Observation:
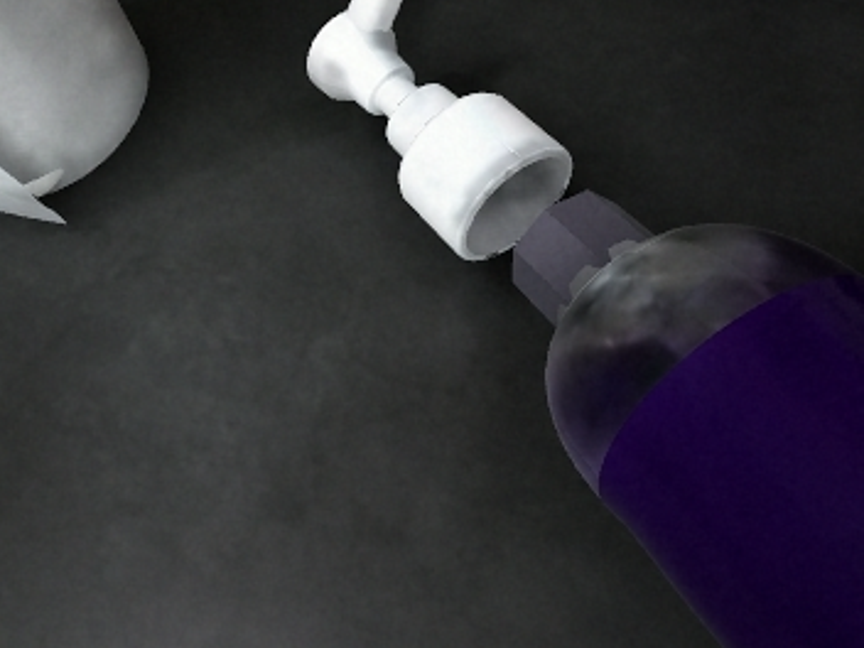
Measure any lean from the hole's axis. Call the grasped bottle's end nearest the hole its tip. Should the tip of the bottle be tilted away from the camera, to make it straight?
No

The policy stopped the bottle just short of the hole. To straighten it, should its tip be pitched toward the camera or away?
Its tip should be pitched toward the camera.

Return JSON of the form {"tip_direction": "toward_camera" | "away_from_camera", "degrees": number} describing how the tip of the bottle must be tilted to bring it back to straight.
{"tip_direction": "toward_camera", "degrees": 13}

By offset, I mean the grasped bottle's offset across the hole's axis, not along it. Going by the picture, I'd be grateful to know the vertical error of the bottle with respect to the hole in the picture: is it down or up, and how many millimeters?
Up, 1.1 mm

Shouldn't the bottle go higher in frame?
No

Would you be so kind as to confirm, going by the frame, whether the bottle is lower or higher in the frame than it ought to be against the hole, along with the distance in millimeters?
Higher, 1.1 mm
